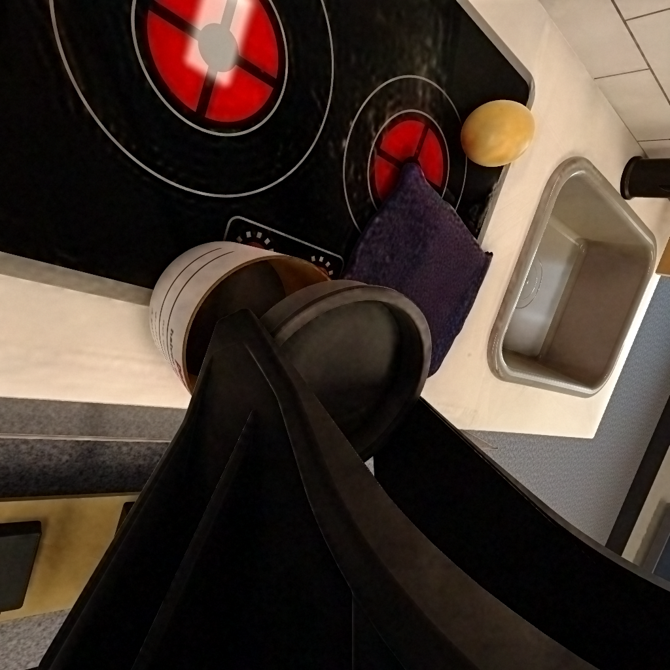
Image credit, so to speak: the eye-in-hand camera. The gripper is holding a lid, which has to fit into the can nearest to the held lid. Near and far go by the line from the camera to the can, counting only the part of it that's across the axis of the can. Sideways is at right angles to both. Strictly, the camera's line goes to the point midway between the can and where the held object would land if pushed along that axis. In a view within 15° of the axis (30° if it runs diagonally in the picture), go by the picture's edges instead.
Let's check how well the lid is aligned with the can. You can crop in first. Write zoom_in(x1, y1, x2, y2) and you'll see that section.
zoom_in(100, 200, 460, 560)
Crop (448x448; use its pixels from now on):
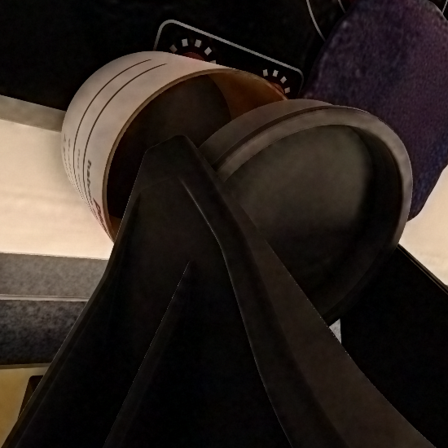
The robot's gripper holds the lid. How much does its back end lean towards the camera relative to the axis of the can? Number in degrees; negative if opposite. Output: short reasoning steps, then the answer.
Leading end at (274, 216)
10 mm back along its center line: (297, 239)
If it were straight, that would be at (298, 232)
The difference has a component of 2.8 px away from the camera
At about 3.2 px/mm, that's 2.8 / 3.2 = 0.9 mm
Its back end leans asin(0.9 / 10) = 5° that way, so its leading end points towards the camera
So: -5
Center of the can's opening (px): (217, 182)
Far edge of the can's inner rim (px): (286, 226)
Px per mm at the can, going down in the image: 3.5
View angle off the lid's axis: 46°
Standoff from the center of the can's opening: 29.2 mm
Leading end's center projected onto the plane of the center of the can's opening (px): (218, 180)
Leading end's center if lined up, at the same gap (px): (273, 218)
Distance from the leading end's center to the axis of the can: 0.6 mm
